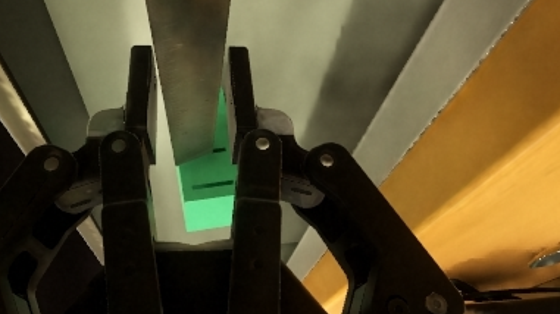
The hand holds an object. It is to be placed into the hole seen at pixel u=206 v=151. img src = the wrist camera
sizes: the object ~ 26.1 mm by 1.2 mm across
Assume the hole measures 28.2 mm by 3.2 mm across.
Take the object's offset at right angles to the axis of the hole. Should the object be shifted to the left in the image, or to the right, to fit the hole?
It should be shifted to the right.
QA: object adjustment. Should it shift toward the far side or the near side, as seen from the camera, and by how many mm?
Far side, 13.2 mm
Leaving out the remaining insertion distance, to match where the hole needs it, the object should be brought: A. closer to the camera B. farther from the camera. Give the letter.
B
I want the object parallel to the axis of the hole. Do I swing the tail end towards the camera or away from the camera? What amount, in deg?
15.6° away
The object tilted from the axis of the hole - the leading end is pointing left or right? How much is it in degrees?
0.3° left
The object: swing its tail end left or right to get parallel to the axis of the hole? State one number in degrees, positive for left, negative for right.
0.3
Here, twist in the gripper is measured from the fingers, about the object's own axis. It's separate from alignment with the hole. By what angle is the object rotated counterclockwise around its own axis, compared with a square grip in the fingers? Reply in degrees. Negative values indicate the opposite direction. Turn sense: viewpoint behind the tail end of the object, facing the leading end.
21.4
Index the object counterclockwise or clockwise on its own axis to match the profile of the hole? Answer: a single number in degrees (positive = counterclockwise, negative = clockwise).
-13.4
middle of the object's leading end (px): [194, 158]
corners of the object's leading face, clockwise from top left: [175, 165], [212, 150], [212, 152], [175, 166]
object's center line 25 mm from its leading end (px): [193, 145]
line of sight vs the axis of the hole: 34.7°
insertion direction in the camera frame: [-0.05, 0.45, 0.89]
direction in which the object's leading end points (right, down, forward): [-0.06, 0.20, 0.98]
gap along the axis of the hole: 11.1 mm
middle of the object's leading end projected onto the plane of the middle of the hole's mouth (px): [194, 167]
